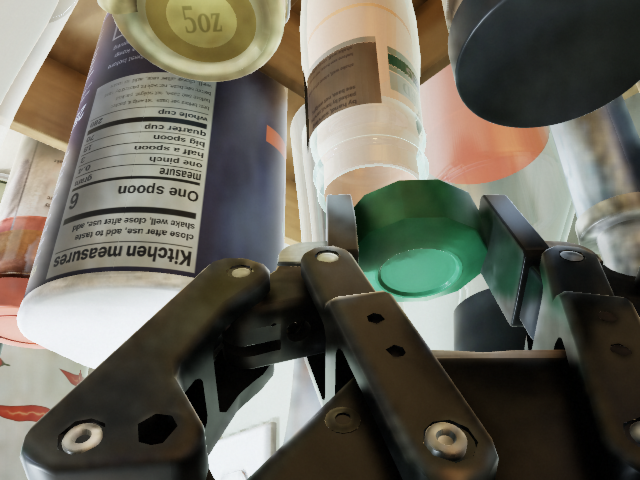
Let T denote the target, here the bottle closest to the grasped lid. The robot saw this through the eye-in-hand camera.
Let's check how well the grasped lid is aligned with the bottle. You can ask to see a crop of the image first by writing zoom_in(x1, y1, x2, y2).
zoom_in(230, 70, 580, 420)
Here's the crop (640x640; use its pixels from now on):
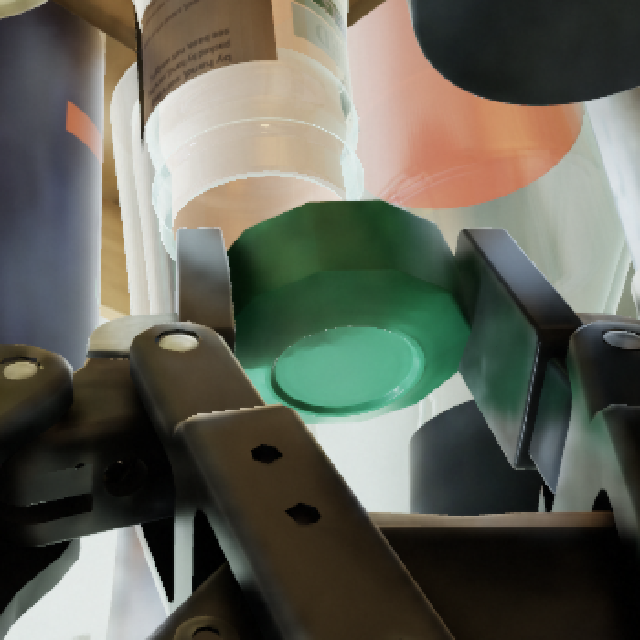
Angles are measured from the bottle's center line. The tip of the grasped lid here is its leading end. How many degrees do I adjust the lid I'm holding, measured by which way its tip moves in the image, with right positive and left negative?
2°
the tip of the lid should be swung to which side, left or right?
right
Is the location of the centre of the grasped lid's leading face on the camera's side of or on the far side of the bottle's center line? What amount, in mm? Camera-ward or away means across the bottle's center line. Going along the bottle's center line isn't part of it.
0.1 mm to the camera's side
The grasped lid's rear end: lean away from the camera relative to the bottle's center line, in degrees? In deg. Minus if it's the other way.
-9
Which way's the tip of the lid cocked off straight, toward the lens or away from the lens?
Away
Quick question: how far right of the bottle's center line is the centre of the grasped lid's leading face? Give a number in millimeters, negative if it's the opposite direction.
10.8
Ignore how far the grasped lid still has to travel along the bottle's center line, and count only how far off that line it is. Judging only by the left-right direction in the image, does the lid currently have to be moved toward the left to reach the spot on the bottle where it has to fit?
Yes
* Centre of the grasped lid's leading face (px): (330, 287)
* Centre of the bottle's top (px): (260, 233)
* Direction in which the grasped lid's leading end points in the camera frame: [-0.02, -0.77, 0.64]
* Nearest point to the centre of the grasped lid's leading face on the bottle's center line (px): (265, 294)
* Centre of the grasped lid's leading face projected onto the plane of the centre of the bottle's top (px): (323, 225)
